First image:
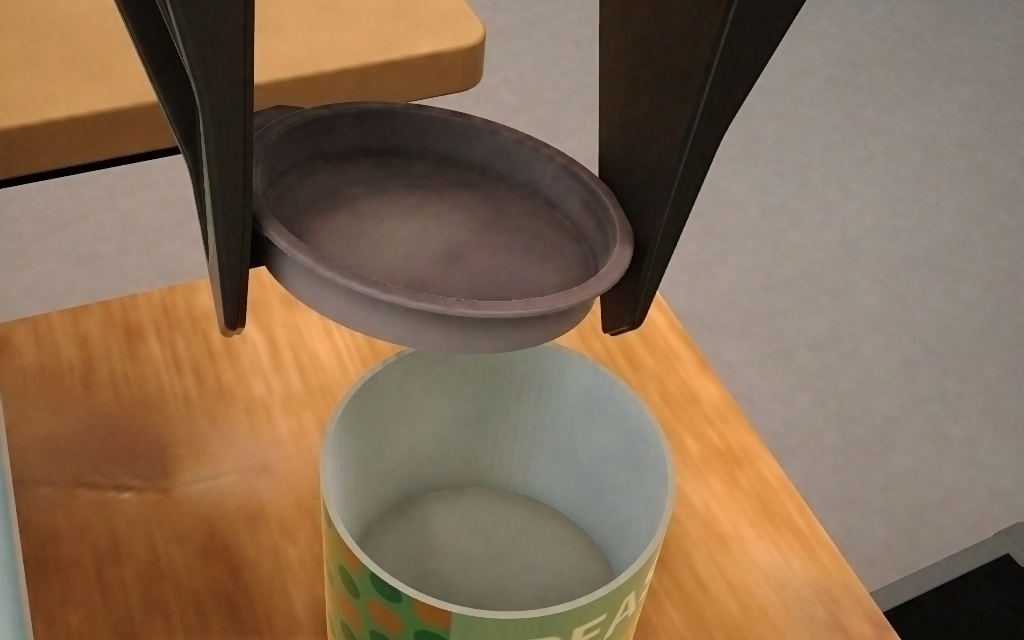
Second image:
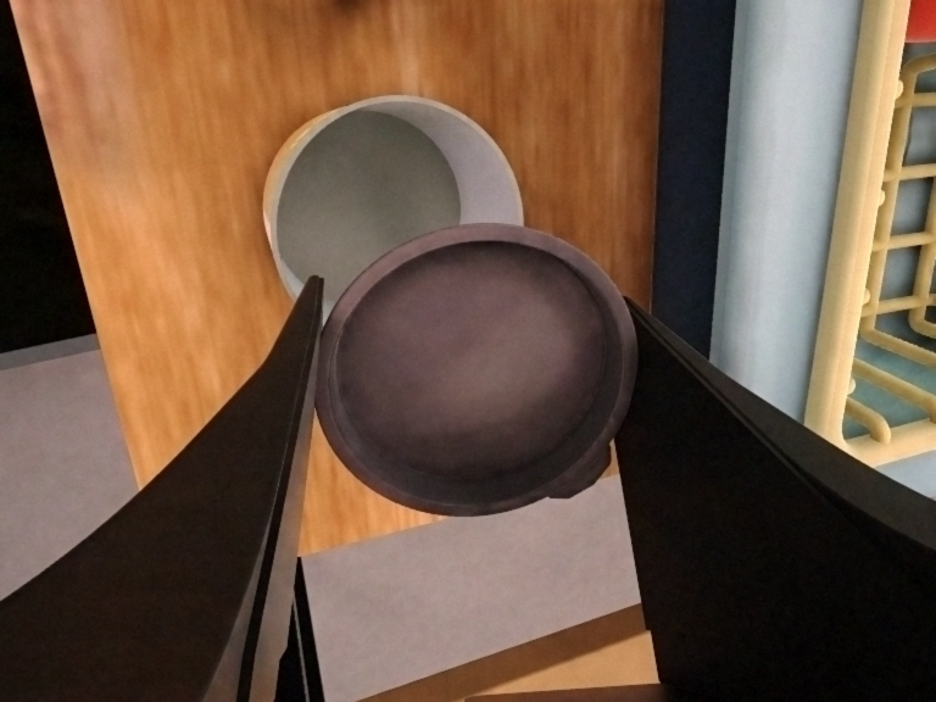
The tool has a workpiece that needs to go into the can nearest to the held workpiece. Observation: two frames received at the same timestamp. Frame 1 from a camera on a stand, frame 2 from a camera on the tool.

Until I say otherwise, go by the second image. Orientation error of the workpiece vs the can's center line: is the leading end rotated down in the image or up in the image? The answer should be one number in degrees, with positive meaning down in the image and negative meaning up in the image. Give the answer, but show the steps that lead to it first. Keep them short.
Leading end at [473, 363]
10 mm back along its center line: [480, 385]
If it were straight, that would be at [489, 378]
The difference has a component of 5.6 px down in the image
At about 4.61 px/mm, that's 5.6 / 4.61 = 1.2 mm
Its tail end leans asin(1.2 / 10) = 7° that way, so its leading end points up in the image
Answer: -7
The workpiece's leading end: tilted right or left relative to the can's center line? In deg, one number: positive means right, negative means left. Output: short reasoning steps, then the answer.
Leading end at [473, 363]
10 mm back along its center line: [480, 385]
If it were straight, that would be at [489, 378]
The difference has a component of 9.1 px left
At about 4.65 px/mm, that's 9.1 / 4.65 = 2.0 mm
Its tail end leans asin(2.0 / 10) = 12° that way, so its leading end points right
Answer: 12
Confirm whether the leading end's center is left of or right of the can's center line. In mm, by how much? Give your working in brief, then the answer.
Leading end at [473, 363], can at [404, 233]
Gap along the axis ≈ 31.6 mm
Pushed straight in, it lands at [432, 325]
Its miss has a component of 25.5 px right
Scale that way ≈ 3.83 px/mm
Offset = 25.5 / 3.83 = 6.7 mm
Answer: right, 6.7 mm
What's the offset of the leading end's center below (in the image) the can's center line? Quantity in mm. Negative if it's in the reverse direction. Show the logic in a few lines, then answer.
Leading end at [473, 363], can at [404, 233]
Gap along the axis ≈ 31.6 mm
Pushed straight in, it lands at [432, 325]
Its miss has a component of 93.9 px down in the image
Scale that way ≈ 3.89 px/mm
Offset = 93.9 / 3.89 = 24.1 mm
Answer: 24.1
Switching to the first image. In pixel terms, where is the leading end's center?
[429, 246]
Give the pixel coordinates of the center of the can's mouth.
[498, 461]
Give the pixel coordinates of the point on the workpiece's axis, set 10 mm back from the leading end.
[440, 196]
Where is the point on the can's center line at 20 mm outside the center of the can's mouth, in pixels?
[507, 387]
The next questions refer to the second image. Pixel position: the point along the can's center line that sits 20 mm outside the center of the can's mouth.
[426, 245]
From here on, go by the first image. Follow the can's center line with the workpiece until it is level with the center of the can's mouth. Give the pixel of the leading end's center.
[425, 371]
